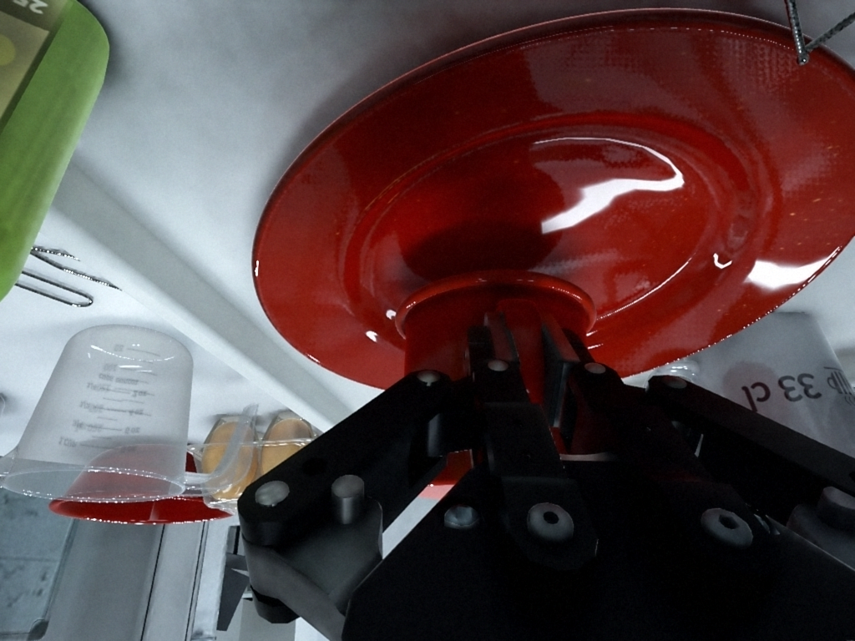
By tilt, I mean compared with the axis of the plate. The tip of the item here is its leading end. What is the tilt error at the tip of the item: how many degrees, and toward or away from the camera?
4° toward the camera
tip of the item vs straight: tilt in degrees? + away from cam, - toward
-4°
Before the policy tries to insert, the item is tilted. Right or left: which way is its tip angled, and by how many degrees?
Right, 6 degrees
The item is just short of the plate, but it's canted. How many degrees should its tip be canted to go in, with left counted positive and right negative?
+6°
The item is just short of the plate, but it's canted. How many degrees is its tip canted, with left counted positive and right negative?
-6°
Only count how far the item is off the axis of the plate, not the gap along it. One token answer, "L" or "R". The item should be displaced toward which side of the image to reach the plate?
R
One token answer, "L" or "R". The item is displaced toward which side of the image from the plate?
L
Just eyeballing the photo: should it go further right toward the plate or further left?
It should go further right.
